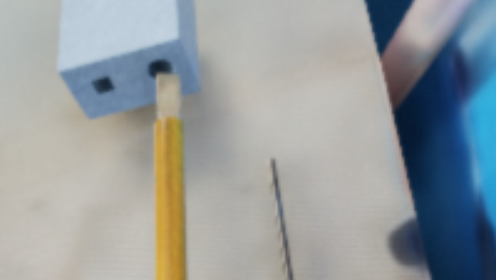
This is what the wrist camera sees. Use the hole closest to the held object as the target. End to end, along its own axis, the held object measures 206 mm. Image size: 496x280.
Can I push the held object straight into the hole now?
Not yet. Swing the held object's back end 9° nearer to the camera, pivoting on its leading end. Move the held object 1.9 mm to the left and 3.2 mm further from the camera. Then slide it straight in.
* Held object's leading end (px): [168, 74]
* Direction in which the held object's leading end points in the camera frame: [-0.03, -0.94, 0.33]
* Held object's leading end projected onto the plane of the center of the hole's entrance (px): [167, 60]
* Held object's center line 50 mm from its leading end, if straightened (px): [174, 233]
